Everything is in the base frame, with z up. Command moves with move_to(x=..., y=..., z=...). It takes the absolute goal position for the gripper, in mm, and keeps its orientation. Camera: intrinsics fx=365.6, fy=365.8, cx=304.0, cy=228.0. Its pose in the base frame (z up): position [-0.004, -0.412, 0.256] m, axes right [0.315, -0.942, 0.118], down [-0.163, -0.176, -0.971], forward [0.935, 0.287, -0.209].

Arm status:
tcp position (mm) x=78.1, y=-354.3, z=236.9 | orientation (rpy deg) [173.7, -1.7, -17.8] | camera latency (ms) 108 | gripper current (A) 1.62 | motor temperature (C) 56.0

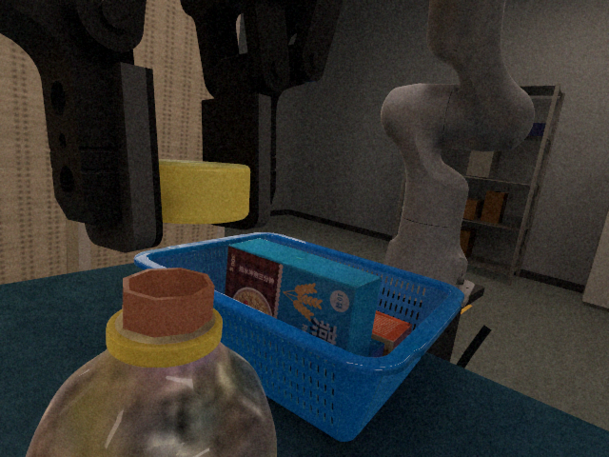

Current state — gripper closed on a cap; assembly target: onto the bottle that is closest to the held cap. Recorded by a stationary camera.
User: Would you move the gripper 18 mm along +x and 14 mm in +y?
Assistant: move_to(x=96.1, y=-340.3, z=236.9)
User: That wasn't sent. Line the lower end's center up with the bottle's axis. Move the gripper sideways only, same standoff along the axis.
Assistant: move_to(x=76.0, y=-349.7, z=236.9)
